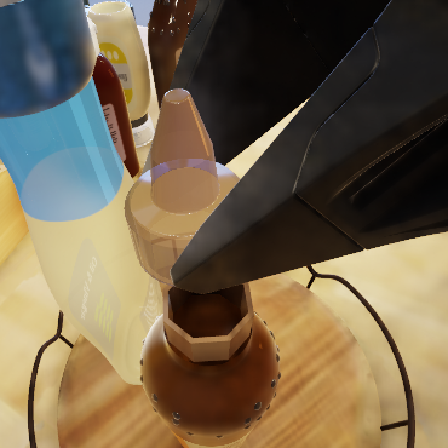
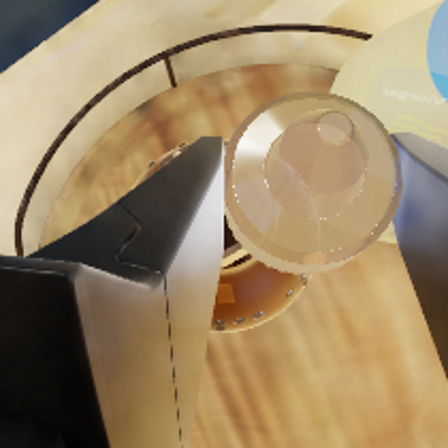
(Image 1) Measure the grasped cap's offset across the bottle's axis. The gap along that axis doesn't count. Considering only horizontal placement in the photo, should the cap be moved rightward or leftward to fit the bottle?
It should be moved rightward.
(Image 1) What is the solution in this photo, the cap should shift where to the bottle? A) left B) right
B
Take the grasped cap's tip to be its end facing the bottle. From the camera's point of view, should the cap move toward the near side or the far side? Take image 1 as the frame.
Toward the near side.
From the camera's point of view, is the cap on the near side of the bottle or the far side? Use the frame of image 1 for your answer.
The far side.
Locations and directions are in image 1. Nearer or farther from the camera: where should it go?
nearer
